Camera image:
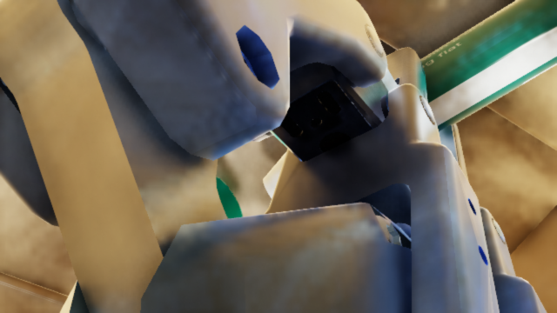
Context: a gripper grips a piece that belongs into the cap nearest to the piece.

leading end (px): [271, 191]
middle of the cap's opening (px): [225, 199]
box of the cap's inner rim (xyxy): [209, 176, 242, 223]
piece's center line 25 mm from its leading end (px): [352, 142]
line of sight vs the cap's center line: 71°
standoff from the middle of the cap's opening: 11.4 mm
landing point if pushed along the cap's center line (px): [236, 212]
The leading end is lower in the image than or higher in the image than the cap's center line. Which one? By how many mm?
4.6 mm lower
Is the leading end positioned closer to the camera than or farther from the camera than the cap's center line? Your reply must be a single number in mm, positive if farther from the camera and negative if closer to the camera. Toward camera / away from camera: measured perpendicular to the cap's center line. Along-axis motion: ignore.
+1.8
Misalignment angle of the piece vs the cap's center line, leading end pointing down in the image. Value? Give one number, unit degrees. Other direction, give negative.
-1
